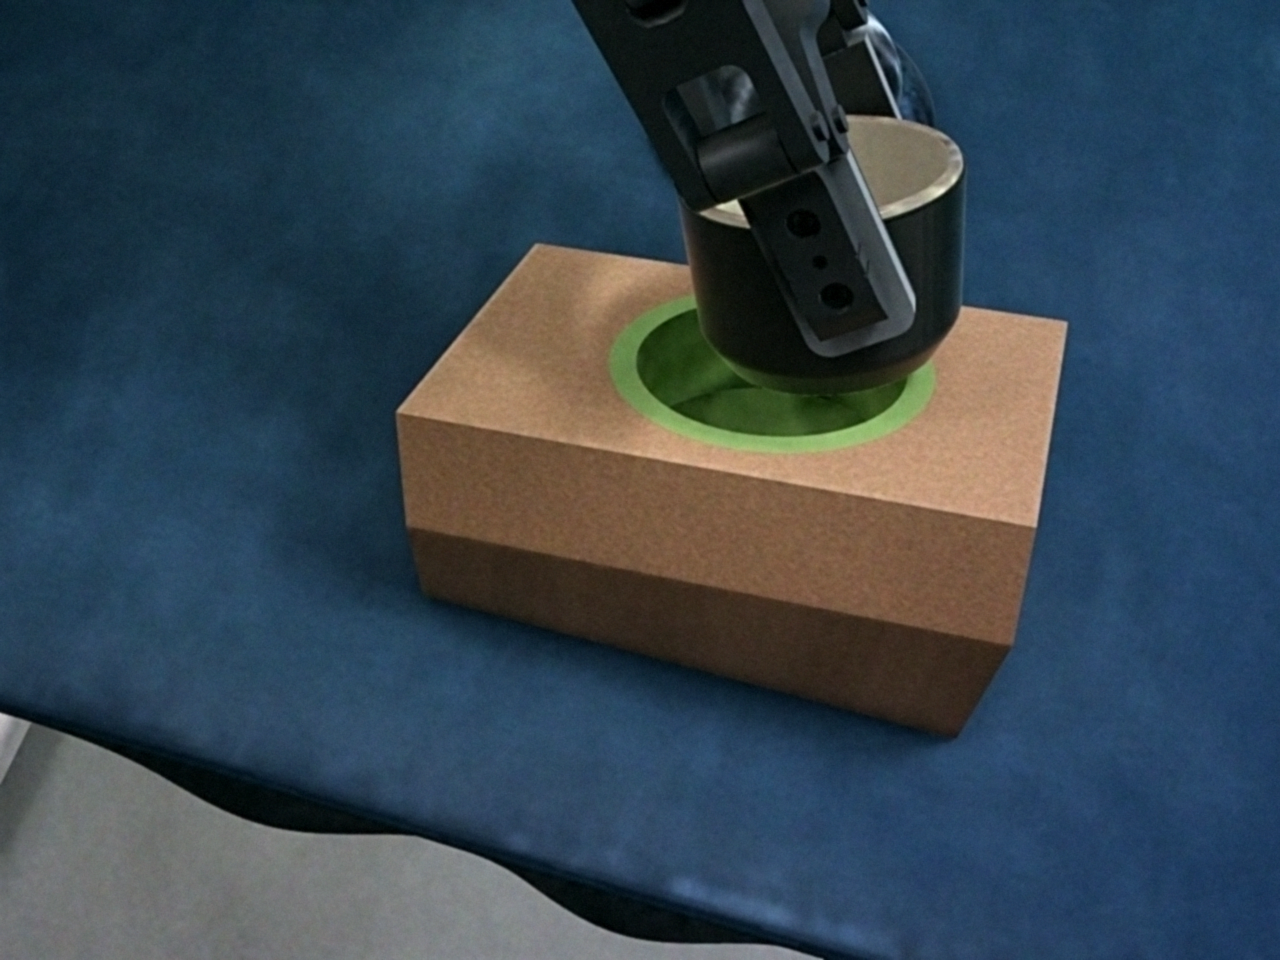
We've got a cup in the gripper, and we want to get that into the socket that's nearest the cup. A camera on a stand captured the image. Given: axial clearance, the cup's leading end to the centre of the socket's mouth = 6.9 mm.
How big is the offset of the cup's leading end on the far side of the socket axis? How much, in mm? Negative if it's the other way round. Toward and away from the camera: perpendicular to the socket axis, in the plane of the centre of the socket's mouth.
-1.0
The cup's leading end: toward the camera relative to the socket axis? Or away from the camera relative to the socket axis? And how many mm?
toward, 1.0 mm
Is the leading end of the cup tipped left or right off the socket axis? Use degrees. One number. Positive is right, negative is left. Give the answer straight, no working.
8
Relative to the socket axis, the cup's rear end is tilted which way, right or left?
left
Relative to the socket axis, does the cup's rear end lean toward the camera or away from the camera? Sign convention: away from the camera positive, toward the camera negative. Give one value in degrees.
1
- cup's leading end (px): [831, 342]
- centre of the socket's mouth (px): [771, 363]
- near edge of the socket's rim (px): [762, 436]
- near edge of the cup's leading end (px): [828, 398]
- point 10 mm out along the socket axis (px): [773, 324]
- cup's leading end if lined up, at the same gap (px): [773, 336]
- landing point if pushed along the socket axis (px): [828, 369]
